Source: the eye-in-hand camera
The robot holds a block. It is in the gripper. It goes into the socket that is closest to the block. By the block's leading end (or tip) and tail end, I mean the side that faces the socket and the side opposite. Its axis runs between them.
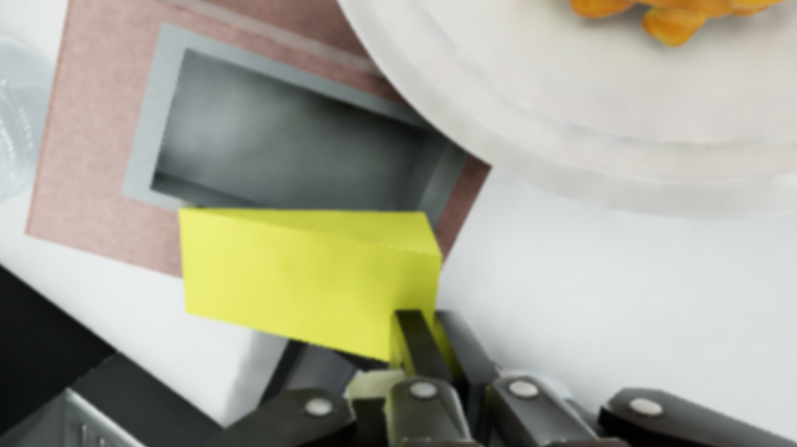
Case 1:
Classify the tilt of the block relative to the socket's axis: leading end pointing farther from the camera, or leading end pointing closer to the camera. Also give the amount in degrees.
1° farther
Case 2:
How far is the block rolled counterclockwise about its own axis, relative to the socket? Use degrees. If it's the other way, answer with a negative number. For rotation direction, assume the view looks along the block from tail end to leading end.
18
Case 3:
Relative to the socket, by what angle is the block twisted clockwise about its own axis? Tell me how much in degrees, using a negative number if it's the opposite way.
-18
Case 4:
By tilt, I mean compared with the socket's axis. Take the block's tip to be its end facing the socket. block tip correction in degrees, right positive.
-3
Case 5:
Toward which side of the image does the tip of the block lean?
Right
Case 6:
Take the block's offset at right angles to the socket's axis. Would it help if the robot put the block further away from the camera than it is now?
No
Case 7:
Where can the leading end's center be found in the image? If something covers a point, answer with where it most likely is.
(300, 264)
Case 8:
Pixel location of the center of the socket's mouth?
(297, 164)
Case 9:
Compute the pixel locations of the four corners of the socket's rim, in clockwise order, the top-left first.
(186, 47), (449, 137), (392, 264), (148, 190)
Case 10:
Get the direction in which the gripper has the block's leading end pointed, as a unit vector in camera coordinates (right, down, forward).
[0.02, -0.48, 0.87]
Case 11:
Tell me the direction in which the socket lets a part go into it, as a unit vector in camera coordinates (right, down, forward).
[-0.04, -0.49, 0.87]
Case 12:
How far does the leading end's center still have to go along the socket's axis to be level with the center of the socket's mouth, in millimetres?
5.9 mm
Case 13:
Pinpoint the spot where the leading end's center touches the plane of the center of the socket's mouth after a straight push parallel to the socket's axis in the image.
(298, 254)
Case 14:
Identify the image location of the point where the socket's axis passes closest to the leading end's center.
(299, 171)
